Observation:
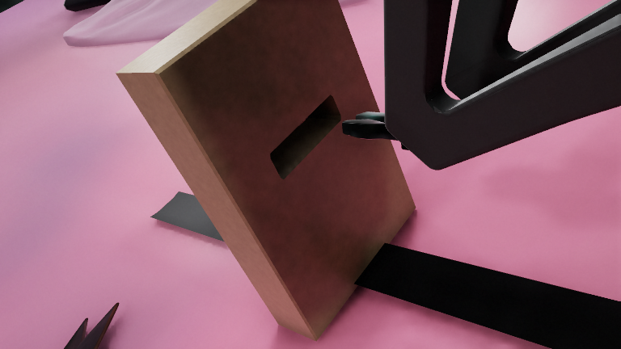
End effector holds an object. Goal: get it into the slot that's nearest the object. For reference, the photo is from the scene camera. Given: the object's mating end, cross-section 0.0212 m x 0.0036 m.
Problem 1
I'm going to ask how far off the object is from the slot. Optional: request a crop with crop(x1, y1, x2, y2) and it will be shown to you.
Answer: crop(240, 10, 450, 220)
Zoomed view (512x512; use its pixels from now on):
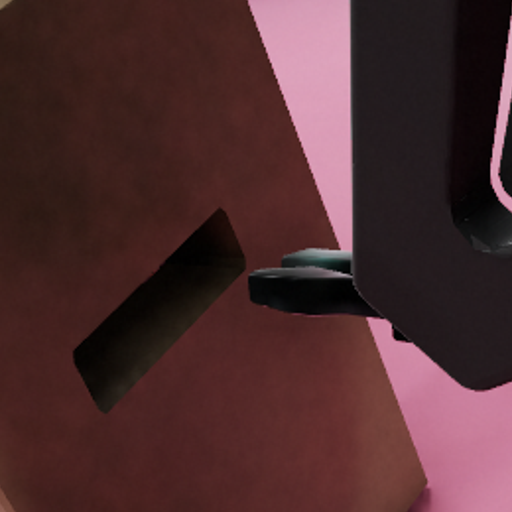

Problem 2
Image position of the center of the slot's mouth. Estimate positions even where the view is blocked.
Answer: (164, 307)

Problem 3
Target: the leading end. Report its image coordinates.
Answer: (291, 267)

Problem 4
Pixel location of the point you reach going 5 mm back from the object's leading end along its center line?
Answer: (330, 270)

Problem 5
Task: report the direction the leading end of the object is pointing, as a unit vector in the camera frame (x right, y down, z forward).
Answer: [-0.71, -0.13, 0.69]

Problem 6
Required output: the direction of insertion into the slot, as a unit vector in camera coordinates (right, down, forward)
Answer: [-0.72, -0.12, 0.69]

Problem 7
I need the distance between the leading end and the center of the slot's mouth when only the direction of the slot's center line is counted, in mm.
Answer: 8.9 mm

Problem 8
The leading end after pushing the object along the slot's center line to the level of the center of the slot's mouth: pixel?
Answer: (225, 263)

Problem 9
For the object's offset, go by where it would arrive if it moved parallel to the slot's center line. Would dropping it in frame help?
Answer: Yes

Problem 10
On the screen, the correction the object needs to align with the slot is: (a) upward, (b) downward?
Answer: (b) downward

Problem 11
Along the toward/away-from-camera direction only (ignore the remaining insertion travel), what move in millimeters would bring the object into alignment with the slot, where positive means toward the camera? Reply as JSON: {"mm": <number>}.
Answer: {"mm": 8.6}

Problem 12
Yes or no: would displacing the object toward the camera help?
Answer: Yes

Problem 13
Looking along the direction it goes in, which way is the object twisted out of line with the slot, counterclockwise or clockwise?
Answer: It's twisted 24° clockwise out of line.

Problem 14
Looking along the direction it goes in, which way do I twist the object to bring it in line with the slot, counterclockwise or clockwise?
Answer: Twist it 24° counterclockwise.
